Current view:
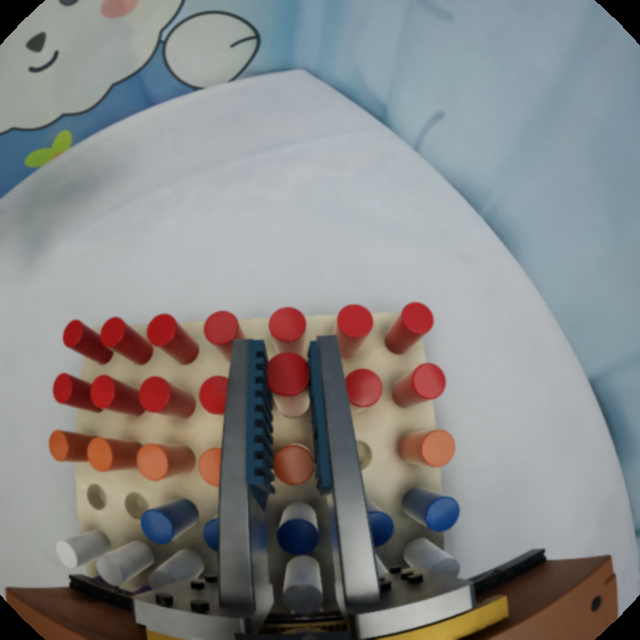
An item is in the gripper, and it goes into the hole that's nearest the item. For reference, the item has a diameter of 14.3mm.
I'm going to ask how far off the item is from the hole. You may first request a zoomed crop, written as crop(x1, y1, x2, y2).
crop(240, 350, 340, 450)
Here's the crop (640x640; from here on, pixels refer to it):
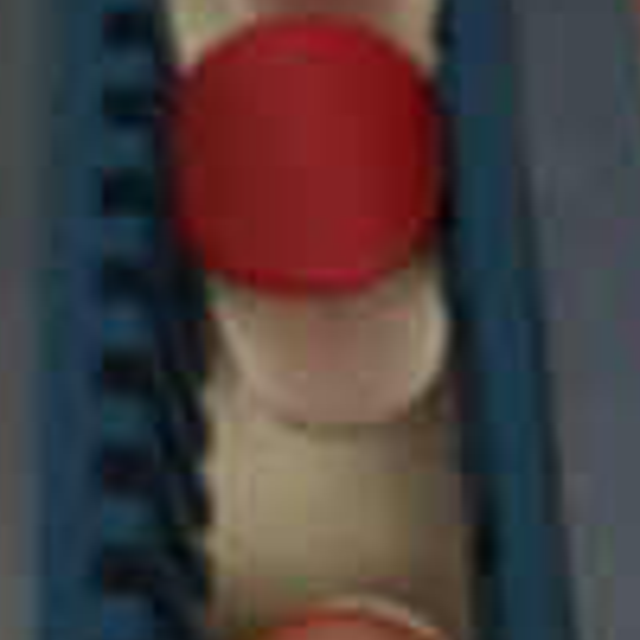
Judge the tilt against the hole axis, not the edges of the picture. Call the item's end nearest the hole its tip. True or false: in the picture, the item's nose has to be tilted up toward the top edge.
True
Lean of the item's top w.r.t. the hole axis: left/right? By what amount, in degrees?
0°
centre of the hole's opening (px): (338, 335)
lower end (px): (339, 329)
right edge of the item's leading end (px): (445, 330)
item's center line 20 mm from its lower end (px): (324, 255)
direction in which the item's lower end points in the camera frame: [-0.05, 0.47, 0.88]
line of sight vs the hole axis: 8°
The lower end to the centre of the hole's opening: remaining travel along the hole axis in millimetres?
Hard to tell when looking along the axis: probably 0 to 7 mm. A side view would help.
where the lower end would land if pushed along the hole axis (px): (341, 335)
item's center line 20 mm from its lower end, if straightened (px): (325, 284)
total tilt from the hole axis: 5°
